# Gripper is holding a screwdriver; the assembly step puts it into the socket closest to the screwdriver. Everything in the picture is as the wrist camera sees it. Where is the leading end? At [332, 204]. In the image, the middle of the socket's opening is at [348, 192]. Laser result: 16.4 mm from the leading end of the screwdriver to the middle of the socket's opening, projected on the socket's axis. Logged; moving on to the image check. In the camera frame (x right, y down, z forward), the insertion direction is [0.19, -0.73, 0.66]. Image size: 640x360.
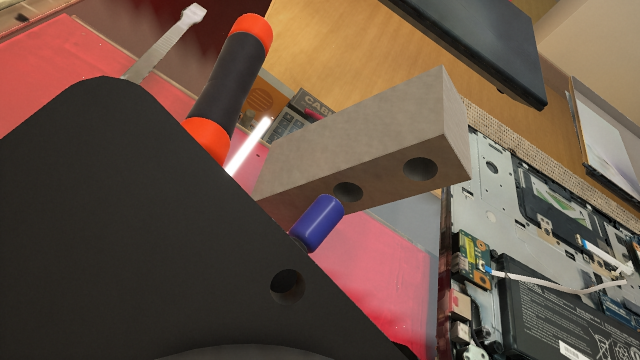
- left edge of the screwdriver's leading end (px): [320, 196]
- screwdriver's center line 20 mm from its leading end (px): [305, 237]
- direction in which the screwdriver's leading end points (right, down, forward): [0.57, -0.63, 0.52]
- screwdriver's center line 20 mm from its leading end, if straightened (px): [324, 243]
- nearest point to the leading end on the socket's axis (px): [342, 220]
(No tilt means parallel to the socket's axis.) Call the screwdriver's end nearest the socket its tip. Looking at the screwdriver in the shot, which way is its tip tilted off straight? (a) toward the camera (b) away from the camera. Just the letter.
a
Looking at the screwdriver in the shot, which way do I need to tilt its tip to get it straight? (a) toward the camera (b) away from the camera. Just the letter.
b
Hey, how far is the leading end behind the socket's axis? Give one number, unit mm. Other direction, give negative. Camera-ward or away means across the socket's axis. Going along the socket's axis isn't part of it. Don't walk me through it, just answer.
-9.8
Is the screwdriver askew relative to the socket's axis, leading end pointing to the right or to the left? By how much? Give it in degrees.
right, 24 degrees
